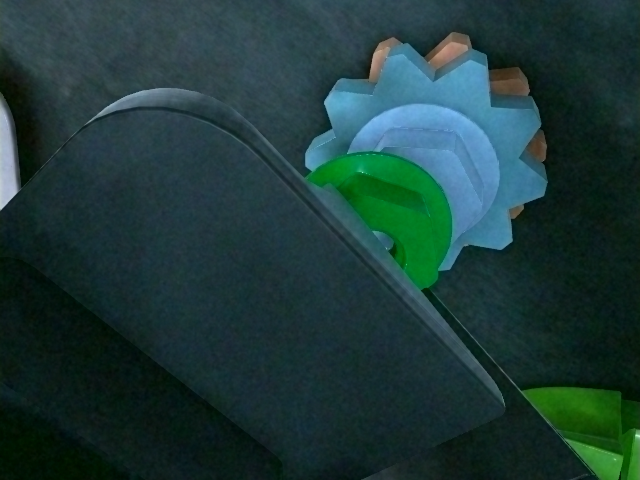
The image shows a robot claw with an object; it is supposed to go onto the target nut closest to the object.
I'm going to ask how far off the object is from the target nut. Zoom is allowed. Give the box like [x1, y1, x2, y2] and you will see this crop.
[240, 40, 620, 420]
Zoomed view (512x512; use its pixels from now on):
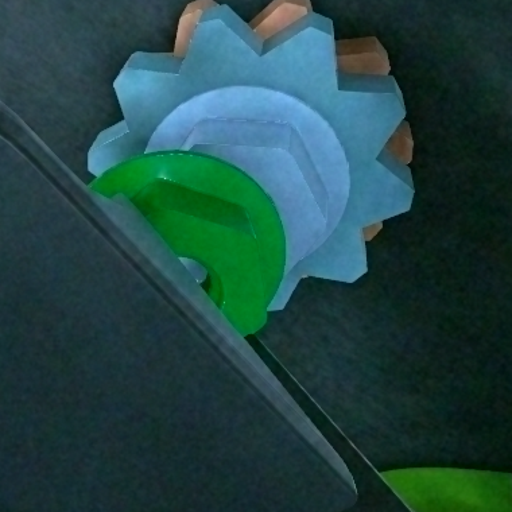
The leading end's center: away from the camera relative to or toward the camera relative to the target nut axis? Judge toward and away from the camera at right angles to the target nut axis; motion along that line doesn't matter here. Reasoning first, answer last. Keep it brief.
Leading end at (170, 255), target nut at (234, 219)
Gap along the axis ≈ 6.1 mm
Pushed straight on, it lands at (177, 235)
Its miss has a component of 29.8 px away from the camera
Scale that way ≈ 5.57 px/mm
Offset = 29.8 / 5.57 = 5.4 mm
So: Away
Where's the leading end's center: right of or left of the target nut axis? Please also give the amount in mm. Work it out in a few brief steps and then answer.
Leading end at (170, 255), target nut at (234, 219)
Gap along the axis ≈ 6.1 mm
Pushed straight on, it lands at (177, 235)
Its miss has a component of 51.4 px left
Scale that way ≈ 6.48 px/mm
Offset = 51.4 / 6.48 = 7.9 mm
So: 7.9 mm left
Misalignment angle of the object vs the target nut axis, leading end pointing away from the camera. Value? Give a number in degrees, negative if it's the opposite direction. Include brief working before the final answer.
Leading end at (170, 255)
10 mm back along its center line: (175, 288)
If it were straight, that would be at (159, 293)
The difference has a component of 7.3 px toward the camera
At about 5.78 px/mm, that's 7.3 / 5.78 = 1.3 mm
Its rear end leans asin(1.3 / 10) = 7° that way, so its leading end points away from the camera
So: +7
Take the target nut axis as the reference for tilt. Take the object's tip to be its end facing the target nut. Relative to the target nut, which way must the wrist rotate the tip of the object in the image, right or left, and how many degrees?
Right, 12 degrees
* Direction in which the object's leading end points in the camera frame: [0.01, -0.47, 0.88]
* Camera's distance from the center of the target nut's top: 12.0 cm
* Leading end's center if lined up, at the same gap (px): (230, 239)
